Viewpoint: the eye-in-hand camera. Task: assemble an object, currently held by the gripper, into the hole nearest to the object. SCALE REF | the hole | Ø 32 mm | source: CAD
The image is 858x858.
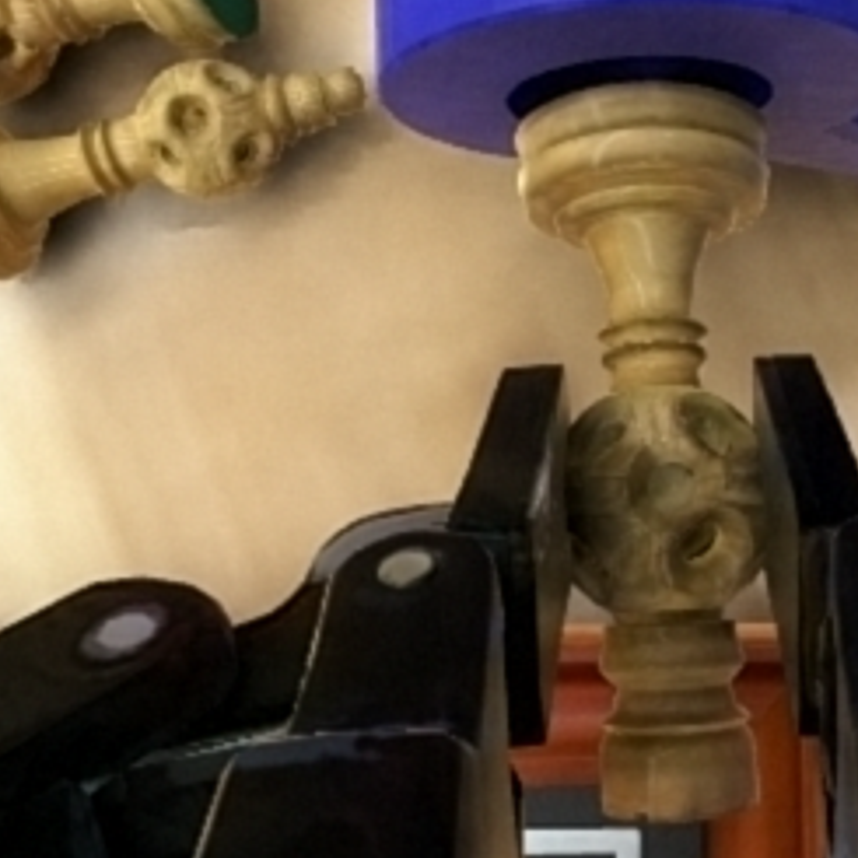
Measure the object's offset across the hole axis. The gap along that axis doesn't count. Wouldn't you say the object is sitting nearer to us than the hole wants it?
No
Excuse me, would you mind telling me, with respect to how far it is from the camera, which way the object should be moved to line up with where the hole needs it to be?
Nearer the camera
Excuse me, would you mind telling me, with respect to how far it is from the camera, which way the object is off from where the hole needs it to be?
Too far from the camera
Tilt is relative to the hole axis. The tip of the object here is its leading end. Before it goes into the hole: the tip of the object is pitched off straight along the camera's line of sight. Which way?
Away from the lens
